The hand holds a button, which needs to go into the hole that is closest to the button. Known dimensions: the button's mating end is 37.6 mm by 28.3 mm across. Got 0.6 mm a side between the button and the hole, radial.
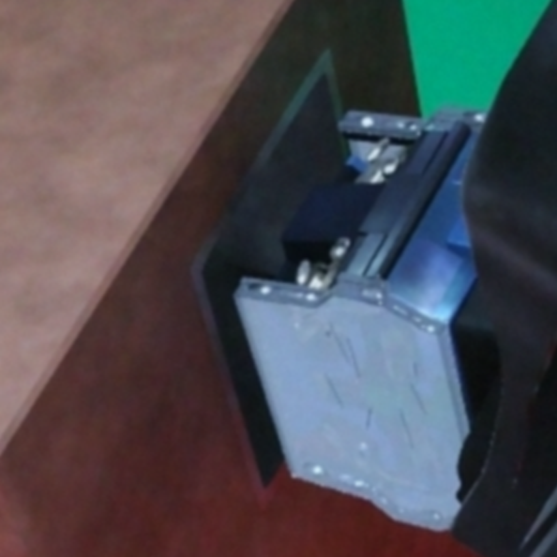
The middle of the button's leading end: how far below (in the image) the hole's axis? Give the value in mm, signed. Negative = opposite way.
0
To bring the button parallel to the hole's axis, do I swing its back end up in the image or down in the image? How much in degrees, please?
3° down
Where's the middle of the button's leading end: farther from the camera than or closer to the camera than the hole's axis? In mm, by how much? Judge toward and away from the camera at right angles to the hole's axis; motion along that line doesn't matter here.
1 mm farther
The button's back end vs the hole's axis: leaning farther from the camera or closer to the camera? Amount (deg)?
2° closer
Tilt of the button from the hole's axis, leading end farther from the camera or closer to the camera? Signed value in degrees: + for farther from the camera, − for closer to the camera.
2
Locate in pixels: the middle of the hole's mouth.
x=294, y=287
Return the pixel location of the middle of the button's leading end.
x=317, y=295
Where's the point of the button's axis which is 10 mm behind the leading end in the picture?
x=400, y=312
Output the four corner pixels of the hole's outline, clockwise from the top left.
x=325, y=67, x=373, y=303, x=264, y=494, x=199, y=268
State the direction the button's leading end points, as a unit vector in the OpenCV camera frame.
[-0.86, -0.22, 0.45]
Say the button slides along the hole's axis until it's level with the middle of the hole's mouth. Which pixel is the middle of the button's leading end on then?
x=295, y=289
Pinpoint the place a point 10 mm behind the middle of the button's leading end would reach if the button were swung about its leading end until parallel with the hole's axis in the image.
x=400, y=317
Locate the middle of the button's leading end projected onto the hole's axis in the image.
x=316, y=293
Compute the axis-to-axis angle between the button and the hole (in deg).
4
